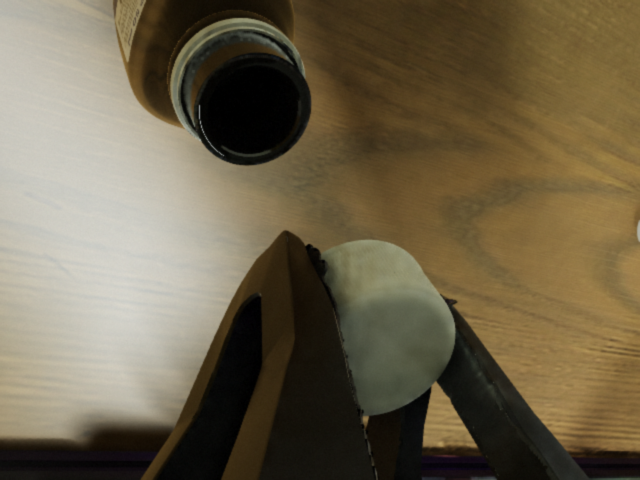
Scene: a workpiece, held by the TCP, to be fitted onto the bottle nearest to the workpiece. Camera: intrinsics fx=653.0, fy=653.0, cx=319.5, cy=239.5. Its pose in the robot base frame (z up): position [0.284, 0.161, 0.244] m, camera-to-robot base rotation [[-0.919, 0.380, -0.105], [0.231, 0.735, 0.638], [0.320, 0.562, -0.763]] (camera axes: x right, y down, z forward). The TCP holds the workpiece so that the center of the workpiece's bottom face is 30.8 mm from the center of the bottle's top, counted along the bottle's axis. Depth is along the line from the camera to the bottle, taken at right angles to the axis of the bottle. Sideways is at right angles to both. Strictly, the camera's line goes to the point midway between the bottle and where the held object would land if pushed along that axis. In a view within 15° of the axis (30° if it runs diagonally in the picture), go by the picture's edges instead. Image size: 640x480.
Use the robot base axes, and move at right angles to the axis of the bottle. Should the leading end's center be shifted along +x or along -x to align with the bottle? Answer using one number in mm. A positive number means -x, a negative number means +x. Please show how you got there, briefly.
Move right ≈ 1.8 mm, along [-0.99, -0.17, 0.00]
Move to the far side ≈ -30.4 mm, along [-0.17, 0.99, 0.00]
x: 1.8 × -0.99 + -30.4 × -0.17 = 3.4 mm
Final answer: -3.4
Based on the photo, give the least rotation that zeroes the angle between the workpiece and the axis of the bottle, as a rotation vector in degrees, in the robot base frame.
[-8, -1, 0]
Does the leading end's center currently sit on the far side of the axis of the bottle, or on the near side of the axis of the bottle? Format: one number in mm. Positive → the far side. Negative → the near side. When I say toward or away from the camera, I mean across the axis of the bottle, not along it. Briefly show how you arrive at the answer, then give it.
Leading end at [354, 306], bottle at [254, 113]
Gap along the axis ≈ 30.8 mm
Pushed straight on, it lands at [306, 220]
Its miss has a component of 118.7 px to the far side
Scale that way ≈ 3.91 px/mm
Offset = 118.7 / 3.91 = 30.4 mm
Final answer: 30.4
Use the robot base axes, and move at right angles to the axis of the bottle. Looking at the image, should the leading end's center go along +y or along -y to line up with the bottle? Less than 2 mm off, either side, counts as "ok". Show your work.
Move right ≈ 1.8 mm, along [-0.99, -0.17, 0.00]
Move to the far side ≈ -30.4 mm, along [-0.17, 0.99, 0.00]
y: 1.8 × -0.17 + -30.4 × 0.99 = -30.4 mm
Final answer: -y
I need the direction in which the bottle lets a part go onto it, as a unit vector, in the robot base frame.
[0.00, 0.00, -1.00]
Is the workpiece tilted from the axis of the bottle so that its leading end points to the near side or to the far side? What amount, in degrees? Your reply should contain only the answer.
8° to the far side
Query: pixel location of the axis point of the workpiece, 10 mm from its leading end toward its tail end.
[371, 336]
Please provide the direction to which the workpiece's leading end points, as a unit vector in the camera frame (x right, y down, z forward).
[-0.27, -0.47, 0.84]
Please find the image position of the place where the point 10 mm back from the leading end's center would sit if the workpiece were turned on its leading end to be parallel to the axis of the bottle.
[374, 341]
